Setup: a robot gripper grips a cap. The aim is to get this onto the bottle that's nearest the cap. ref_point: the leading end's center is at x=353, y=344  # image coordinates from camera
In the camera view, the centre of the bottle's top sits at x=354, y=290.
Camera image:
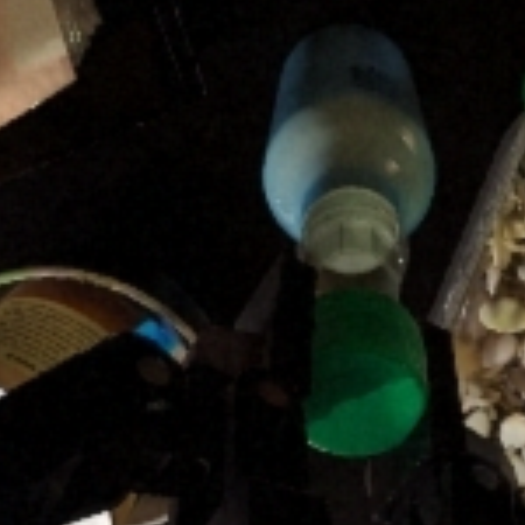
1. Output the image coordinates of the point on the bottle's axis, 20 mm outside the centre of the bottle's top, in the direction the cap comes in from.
x=356, y=337

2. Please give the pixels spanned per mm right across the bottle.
4.7

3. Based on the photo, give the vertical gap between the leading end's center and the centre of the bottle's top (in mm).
29 mm

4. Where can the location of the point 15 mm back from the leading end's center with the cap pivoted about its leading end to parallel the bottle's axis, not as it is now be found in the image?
x=355, y=387

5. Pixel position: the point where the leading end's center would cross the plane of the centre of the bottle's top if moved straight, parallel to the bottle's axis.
x=350, y=273

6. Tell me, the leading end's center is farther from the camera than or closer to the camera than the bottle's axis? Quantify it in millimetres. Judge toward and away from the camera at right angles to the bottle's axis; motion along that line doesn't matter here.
Closer, 4 mm

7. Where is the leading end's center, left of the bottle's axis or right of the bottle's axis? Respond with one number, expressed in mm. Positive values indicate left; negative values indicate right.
1

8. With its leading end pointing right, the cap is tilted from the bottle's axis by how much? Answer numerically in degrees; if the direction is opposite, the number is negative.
0

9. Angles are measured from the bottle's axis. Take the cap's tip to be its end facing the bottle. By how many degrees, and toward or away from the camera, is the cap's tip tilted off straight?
5 degrees, toward the camera.

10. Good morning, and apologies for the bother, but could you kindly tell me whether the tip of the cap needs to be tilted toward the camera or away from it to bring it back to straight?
Away

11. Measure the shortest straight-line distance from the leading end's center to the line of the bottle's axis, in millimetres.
4 mm
